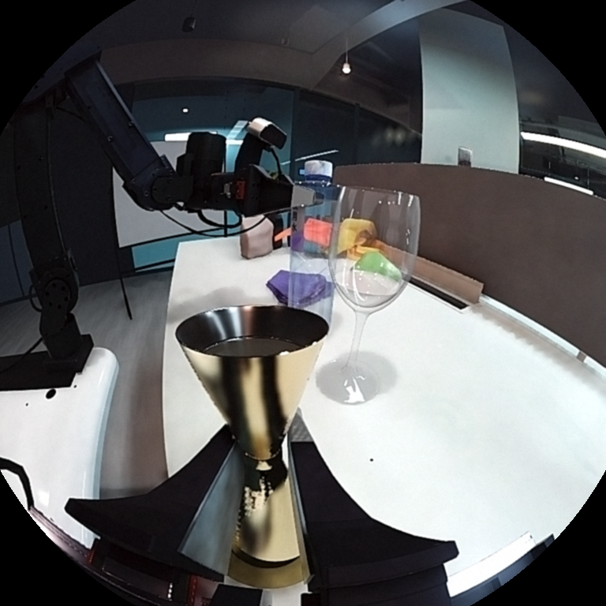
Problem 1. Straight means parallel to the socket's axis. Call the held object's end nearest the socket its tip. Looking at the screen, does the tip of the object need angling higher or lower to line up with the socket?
Higher
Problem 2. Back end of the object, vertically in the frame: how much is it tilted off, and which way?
12.4°, up
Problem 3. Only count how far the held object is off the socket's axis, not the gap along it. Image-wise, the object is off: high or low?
High
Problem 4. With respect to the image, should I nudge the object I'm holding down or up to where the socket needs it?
down
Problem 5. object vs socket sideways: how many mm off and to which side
5.2 mm, right
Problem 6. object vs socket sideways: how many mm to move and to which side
5.2 mm, left
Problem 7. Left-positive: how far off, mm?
-5.2 mm
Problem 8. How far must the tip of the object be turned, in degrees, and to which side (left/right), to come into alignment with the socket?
1.9 degrees, left
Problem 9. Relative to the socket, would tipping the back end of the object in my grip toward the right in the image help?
Yes
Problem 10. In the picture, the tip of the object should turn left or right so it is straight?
left
